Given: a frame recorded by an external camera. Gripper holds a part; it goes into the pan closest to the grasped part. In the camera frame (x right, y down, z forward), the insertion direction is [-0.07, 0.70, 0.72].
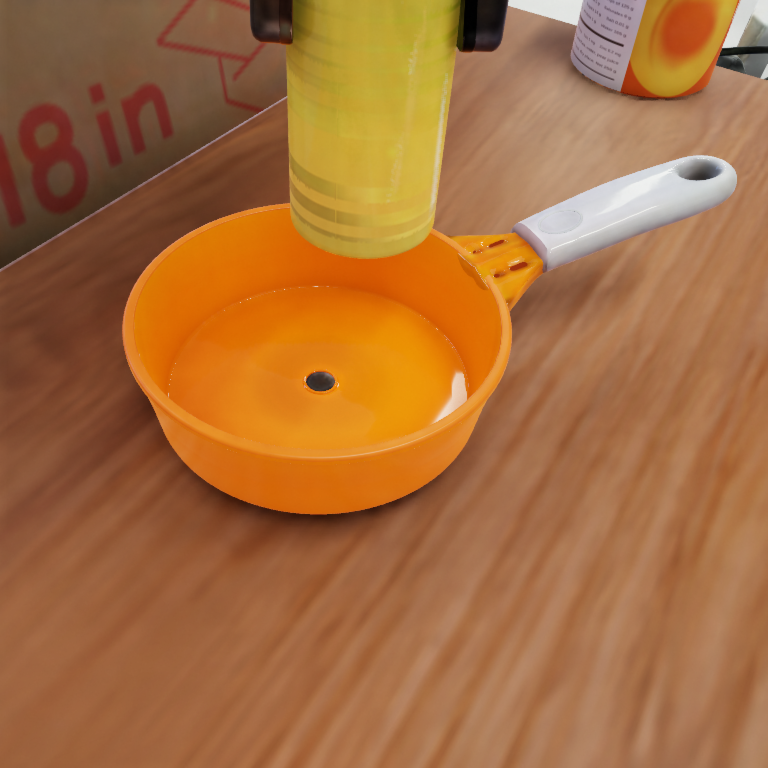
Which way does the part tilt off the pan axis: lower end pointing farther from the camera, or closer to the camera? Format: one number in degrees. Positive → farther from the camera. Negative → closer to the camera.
1
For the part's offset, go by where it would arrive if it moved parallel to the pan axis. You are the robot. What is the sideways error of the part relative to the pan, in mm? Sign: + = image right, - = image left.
+8 mm
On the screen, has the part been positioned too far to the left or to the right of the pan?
It has been positioned too far to the right.
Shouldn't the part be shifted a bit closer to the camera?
No
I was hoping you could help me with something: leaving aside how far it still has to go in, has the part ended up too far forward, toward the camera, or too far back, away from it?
forward
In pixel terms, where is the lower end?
(362,216)
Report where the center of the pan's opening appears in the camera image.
(321,308)
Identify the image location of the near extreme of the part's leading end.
(362,260)
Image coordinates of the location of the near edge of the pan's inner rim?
(312,449)
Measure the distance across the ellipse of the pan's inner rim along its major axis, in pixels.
367
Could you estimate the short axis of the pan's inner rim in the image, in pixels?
240
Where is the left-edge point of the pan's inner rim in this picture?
(137,301)
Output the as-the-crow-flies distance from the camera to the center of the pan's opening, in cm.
18.6 cm
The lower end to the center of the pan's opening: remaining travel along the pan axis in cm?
2.8 cm
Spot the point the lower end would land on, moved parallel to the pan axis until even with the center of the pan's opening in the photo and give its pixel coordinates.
(356,320)
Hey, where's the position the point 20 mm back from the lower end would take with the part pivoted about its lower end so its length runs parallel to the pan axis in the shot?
(367,125)
